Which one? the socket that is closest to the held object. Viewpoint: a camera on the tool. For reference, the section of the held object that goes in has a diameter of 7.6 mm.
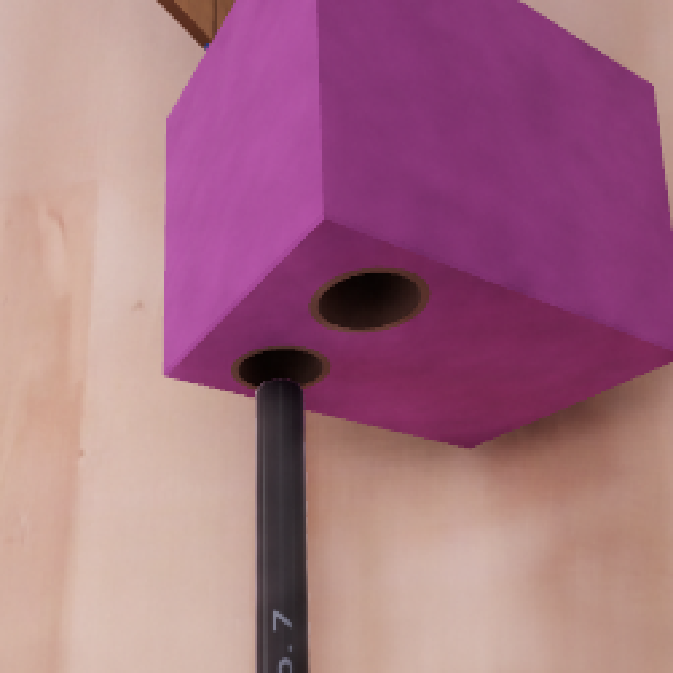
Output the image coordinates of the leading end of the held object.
(279, 381)
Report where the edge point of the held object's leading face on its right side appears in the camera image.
(302, 380)
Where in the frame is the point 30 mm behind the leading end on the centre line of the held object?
(281, 581)
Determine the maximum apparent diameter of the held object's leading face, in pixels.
46 px
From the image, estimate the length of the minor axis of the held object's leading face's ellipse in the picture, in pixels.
19 px
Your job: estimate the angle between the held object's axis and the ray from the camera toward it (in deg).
66.0 degrees
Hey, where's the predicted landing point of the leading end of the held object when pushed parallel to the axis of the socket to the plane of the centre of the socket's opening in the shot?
(279, 360)
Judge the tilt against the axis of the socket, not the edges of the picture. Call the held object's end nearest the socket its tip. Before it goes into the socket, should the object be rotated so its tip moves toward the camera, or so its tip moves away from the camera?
It should be rotated so its tip moves away from the camera.
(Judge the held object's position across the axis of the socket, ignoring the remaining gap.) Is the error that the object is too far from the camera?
No
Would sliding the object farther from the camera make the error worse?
No
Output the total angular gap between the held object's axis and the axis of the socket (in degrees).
2.0 degrees
